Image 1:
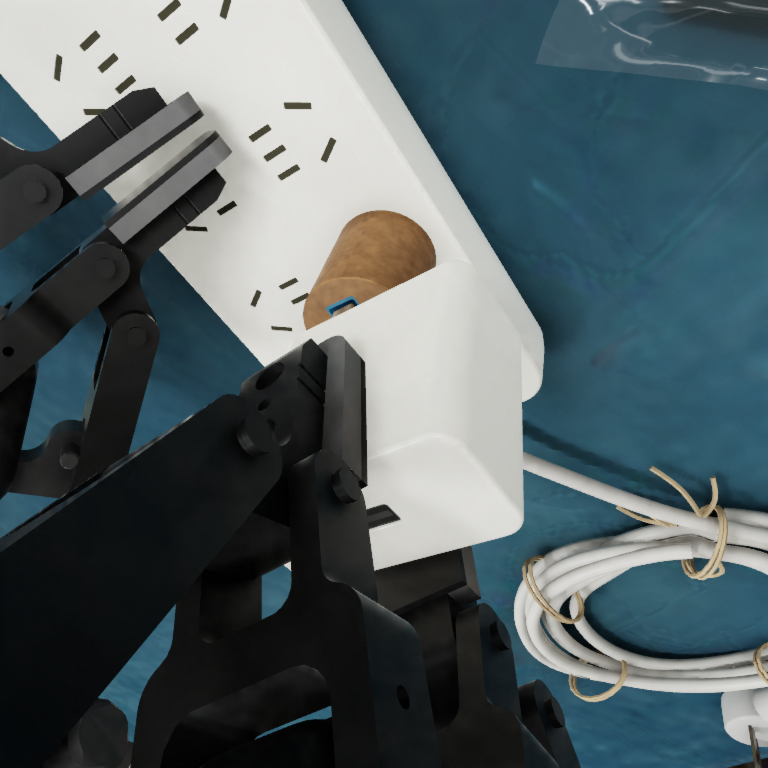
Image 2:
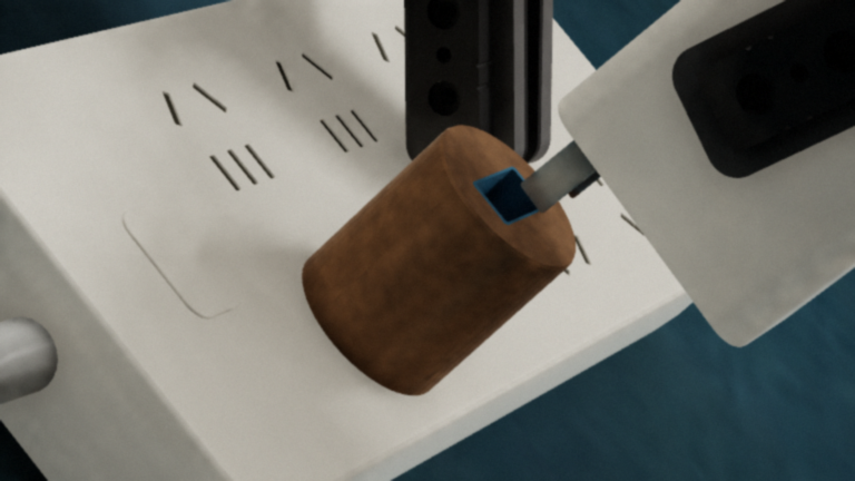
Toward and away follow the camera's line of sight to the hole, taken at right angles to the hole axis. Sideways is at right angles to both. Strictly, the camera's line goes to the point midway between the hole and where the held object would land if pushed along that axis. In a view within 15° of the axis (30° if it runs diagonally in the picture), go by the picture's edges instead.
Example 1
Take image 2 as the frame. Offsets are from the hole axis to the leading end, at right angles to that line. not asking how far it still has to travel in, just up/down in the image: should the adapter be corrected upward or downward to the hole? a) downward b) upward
b
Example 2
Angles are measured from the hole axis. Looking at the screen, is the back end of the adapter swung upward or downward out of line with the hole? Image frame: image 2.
downward
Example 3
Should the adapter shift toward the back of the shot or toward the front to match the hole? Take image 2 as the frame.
Toward the front
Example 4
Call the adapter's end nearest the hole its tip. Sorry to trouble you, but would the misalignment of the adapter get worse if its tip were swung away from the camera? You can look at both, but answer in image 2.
Yes
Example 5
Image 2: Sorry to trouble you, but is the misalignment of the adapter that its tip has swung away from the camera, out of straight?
Yes
